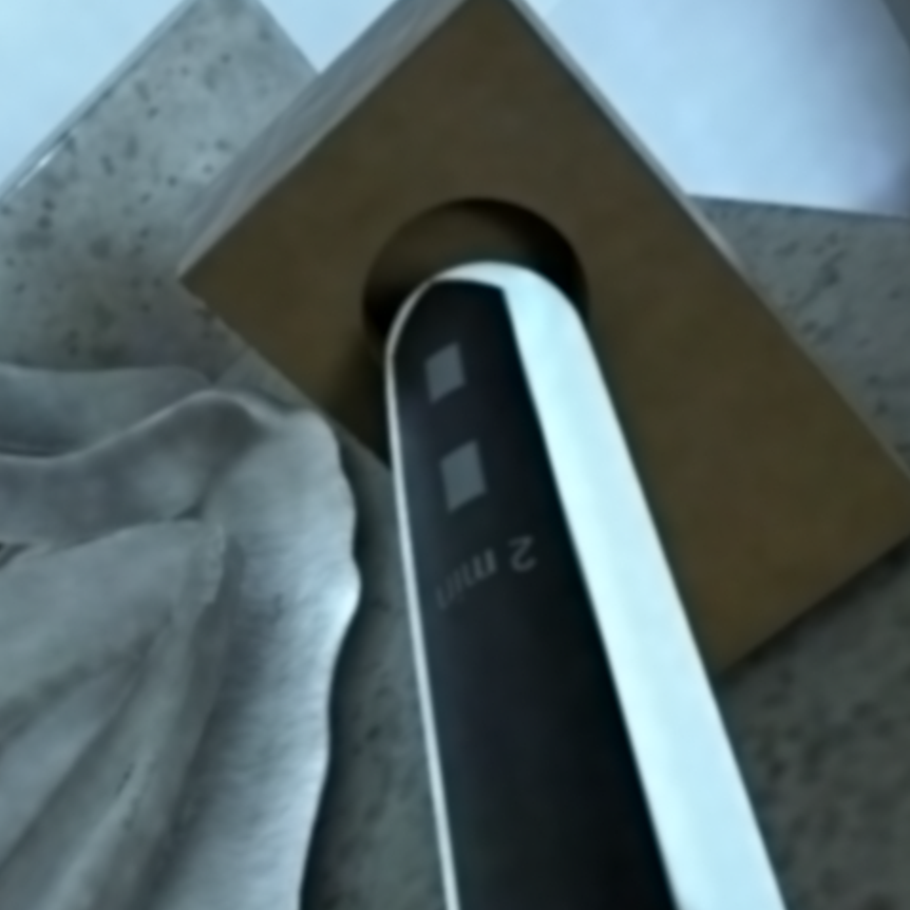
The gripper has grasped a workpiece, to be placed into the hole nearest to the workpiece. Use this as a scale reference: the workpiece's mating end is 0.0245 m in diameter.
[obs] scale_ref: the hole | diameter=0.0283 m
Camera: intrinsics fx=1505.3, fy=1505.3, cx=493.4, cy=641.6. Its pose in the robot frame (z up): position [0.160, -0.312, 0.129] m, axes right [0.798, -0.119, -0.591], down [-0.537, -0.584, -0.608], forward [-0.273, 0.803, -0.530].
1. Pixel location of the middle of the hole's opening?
[476, 310]
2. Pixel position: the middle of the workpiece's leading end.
[484, 346]
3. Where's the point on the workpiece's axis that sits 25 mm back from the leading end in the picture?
[510, 465]
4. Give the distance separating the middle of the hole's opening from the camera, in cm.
18.8 cm
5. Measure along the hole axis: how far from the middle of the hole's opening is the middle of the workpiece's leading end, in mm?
6.9 mm
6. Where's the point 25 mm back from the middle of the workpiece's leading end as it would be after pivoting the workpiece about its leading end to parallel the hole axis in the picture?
[511, 447]
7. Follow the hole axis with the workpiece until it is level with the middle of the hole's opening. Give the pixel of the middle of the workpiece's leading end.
[478, 322]
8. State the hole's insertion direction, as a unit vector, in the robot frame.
[0.00, 1.00, 0.00]
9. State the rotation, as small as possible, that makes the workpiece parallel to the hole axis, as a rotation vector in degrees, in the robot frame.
[-4, 0, 3]
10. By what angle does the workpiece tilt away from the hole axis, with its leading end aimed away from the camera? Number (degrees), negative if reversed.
-4.9
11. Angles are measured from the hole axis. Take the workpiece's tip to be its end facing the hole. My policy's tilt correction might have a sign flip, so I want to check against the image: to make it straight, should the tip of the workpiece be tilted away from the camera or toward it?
The tip should be tilted away from the camera.
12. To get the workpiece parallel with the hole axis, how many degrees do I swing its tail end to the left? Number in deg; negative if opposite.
-1.4
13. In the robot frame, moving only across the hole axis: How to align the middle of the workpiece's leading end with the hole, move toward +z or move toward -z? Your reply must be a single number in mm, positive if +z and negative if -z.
+1.4
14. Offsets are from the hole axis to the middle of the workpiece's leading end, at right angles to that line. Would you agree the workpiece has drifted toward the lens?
No
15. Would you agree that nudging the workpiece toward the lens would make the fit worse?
No
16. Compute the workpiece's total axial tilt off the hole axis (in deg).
5.1
